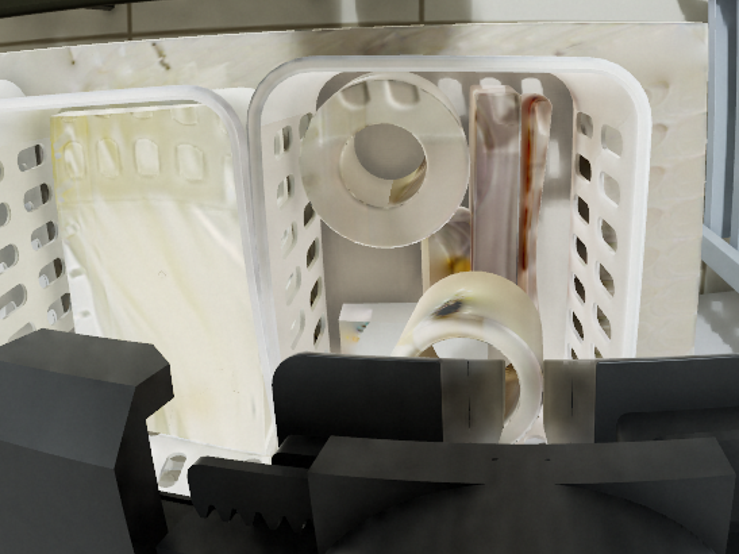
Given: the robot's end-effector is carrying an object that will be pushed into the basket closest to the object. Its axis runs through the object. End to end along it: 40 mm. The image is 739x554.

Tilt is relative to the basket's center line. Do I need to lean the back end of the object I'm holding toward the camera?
No.
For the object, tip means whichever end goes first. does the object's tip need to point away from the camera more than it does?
no
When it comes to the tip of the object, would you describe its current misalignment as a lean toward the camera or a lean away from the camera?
Away
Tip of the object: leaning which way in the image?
Right
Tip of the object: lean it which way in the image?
Left
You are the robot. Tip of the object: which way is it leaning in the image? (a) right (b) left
a
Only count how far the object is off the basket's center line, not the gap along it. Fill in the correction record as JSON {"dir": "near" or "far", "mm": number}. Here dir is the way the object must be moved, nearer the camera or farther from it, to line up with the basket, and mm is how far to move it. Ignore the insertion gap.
{"dir": "near", "mm": 2.0}
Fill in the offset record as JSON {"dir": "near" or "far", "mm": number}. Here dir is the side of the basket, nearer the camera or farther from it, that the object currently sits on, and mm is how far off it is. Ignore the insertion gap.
{"dir": "far", "mm": 2.0}
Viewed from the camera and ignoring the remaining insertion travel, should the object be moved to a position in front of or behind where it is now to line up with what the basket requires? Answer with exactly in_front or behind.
in_front
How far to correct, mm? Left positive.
6.6 mm
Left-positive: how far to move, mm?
6.6 mm
